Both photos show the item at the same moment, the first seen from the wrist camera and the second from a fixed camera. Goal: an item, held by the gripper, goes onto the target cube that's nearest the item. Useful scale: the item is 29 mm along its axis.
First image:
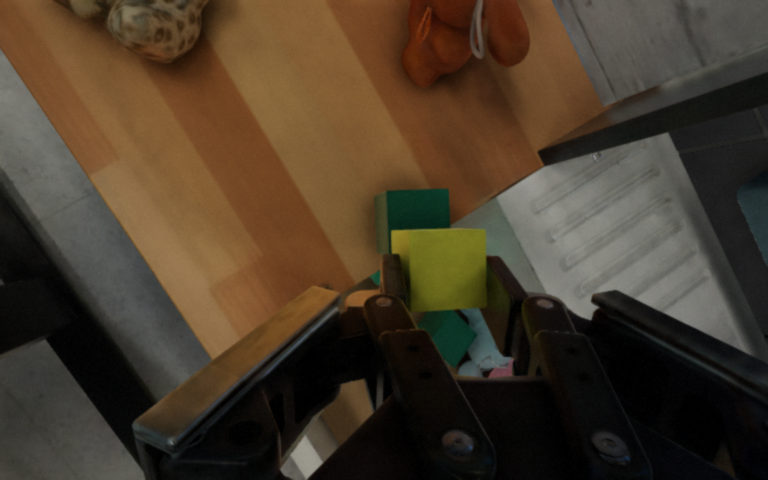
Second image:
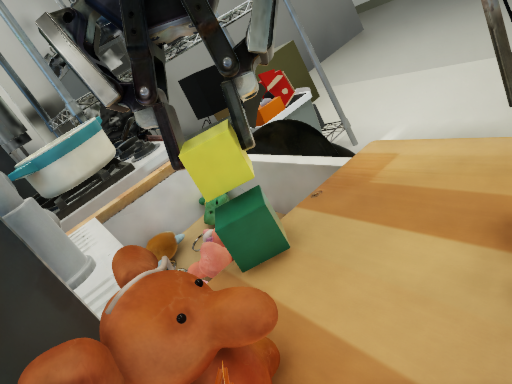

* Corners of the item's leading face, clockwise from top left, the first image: (390, 230), (457, 228), (458, 294), (392, 298)
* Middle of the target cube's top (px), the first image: (419, 222)
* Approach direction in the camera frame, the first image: [-0.21, -0.02, 0.98]
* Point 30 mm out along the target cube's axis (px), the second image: (208, 159)
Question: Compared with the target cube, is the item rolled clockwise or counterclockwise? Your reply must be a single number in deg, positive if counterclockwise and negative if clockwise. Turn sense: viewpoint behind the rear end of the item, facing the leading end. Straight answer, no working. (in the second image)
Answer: -1
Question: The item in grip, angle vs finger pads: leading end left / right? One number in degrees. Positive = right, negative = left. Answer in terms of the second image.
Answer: +9
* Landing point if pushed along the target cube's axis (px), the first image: (419, 261)
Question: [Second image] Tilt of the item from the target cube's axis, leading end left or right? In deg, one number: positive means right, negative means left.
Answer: -1
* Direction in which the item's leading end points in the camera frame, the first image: [-0.20, -0.04, 0.98]
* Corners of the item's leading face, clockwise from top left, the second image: (209, 184), (251, 162), (255, 177), (206, 203)
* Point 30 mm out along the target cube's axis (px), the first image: (443, 220)
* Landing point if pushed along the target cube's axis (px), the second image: (237, 193)
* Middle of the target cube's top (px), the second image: (237, 206)
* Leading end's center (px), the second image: (230, 181)
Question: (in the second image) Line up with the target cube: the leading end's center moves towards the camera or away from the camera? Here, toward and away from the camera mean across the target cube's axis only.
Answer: Towards
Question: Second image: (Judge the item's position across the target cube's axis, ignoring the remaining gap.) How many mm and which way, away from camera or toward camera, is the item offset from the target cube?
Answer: 17 mm away from the camera.
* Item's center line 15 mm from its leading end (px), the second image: (217, 159)
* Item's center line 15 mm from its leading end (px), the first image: (436, 266)
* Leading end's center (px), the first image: (425, 263)
